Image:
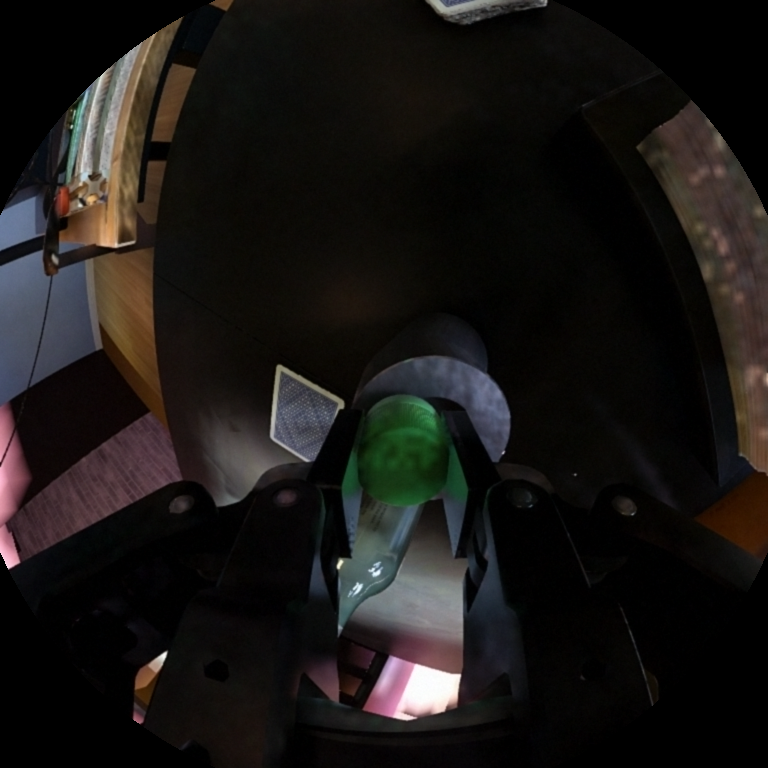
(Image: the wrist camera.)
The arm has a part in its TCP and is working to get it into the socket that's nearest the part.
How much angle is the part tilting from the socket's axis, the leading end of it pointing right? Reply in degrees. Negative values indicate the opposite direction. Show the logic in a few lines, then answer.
Leading end at [402, 430]
20 mm back along its center line: [403, 466]
If it were straight, that would be at [404, 468]
The difference has a component of 0.5 px left
At about 3.87 px/mm, that's 0.5 / 3.87 = 0.1 mm
Its back end leans asin(0.1 / 20) = 0° that way
Answer: 0
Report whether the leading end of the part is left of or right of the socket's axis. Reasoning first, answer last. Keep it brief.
Leading end at [402, 430], socket at [430, 439]
Gap along the axis ≈ 2.9 mm
Pushed straight in, it lands at [402, 426]
Its miss has a component of 26.8 px left
Scale that way ≈ 3.01 px/mm
Offset = 26.8 / 3.01 = 8.9 mm
Answer: left
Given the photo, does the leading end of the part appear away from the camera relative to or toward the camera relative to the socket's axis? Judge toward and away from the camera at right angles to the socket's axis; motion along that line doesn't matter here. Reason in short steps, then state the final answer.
Leading end at [402, 430], socket at [430, 439]
Gap along the axis ≈ 2.9 mm
Pushed straight in, it lands at [402, 426]
Its miss has a component of 16.5 px toward the camera
Scale that way ≈ 2.6 px/mm
Offset = 16.5 / 2.6 = 6.3 mm
Answer: toward
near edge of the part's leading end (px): [396, 394]
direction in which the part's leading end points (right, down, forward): [0.04, -0.31, 0.95]
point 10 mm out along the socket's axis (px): [434, 455]
